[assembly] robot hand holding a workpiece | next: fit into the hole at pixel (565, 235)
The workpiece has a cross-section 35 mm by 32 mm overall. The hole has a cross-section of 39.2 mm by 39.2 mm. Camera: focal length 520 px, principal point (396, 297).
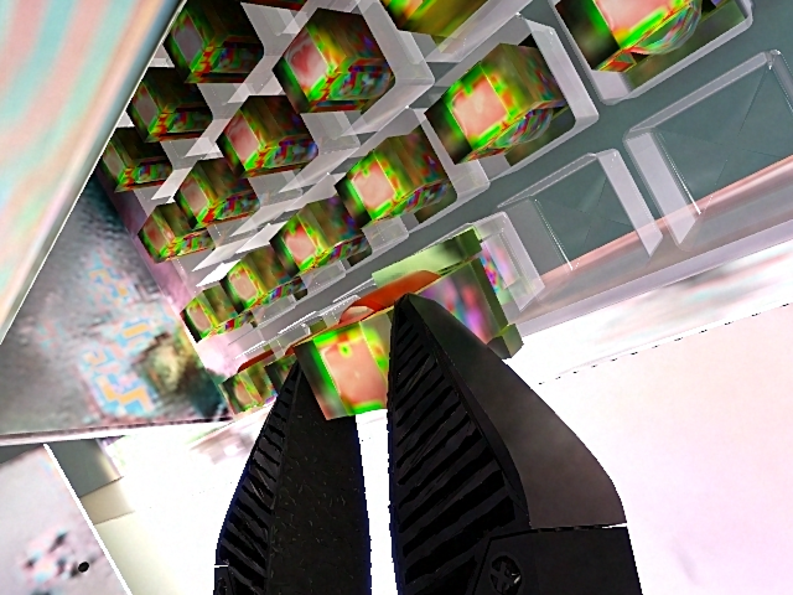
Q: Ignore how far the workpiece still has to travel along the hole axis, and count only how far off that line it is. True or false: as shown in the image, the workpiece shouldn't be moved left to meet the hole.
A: True

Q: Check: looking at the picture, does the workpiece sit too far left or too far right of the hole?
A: Too far left

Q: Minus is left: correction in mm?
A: 17 mm

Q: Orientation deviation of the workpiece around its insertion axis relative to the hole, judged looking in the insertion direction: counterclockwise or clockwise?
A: clockwise

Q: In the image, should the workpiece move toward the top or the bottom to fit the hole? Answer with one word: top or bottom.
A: top

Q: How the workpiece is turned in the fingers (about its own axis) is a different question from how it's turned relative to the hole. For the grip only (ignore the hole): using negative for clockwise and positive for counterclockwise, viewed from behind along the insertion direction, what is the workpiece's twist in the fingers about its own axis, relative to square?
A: -7°
